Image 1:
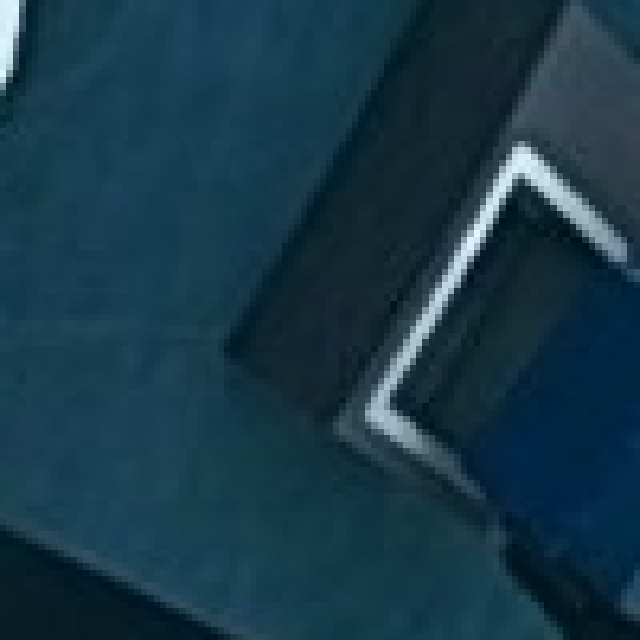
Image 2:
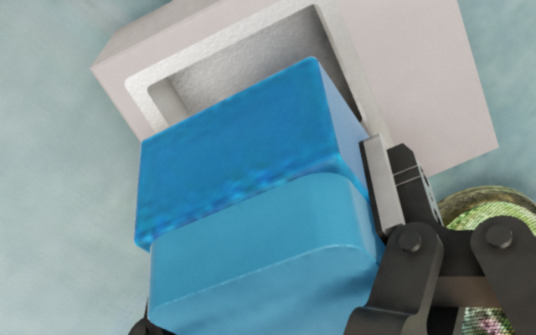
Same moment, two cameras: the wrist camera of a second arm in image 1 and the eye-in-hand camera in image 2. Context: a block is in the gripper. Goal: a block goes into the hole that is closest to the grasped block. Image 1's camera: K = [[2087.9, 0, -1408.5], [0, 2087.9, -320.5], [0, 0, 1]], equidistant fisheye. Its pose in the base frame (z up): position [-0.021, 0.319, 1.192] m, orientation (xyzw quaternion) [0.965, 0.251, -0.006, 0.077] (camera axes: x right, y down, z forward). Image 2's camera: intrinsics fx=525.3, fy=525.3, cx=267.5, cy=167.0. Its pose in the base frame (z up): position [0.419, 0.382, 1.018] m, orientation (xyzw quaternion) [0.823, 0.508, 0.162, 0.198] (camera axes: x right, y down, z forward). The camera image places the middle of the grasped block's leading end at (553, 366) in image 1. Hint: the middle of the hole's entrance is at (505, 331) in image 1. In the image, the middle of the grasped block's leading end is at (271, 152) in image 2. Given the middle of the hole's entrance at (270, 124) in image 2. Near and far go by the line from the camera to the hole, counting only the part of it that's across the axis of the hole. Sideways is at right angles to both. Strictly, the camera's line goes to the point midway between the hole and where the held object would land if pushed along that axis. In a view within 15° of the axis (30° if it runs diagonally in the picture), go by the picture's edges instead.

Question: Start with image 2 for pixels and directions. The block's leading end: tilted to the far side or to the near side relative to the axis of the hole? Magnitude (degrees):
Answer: near side, 22°
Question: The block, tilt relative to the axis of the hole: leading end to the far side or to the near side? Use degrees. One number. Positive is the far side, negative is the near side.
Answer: -22
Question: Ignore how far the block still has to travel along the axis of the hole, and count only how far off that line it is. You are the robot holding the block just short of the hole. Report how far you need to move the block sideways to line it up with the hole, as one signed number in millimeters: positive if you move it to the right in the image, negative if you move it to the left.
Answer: +1.1 mm
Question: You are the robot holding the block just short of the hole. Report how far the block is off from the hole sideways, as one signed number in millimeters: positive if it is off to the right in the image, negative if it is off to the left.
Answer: -1.1 mm
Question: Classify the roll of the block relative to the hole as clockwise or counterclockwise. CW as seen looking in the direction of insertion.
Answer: counterclockwise
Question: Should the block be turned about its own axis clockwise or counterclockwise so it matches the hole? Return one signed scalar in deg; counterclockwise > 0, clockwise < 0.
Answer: -6
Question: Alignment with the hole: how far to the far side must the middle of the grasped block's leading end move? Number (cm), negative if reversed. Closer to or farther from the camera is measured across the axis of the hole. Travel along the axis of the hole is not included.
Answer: -0.05
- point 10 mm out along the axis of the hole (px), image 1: (528, 345)
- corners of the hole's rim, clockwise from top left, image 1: (518, 170), (613, 261), (487, 478), (384, 403)
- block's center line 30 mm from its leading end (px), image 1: (629, 436)
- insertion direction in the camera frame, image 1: [0.05, -0.15, 0.99]
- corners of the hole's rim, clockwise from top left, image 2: (144, 87), (317, 1), (383, 157), (232, 224)
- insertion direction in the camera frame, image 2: [-0.06, -0.49, 0.87]
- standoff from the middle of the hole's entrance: 2.13 cm
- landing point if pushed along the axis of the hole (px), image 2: (267, 126)
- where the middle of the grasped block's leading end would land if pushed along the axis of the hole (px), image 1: (502, 335)
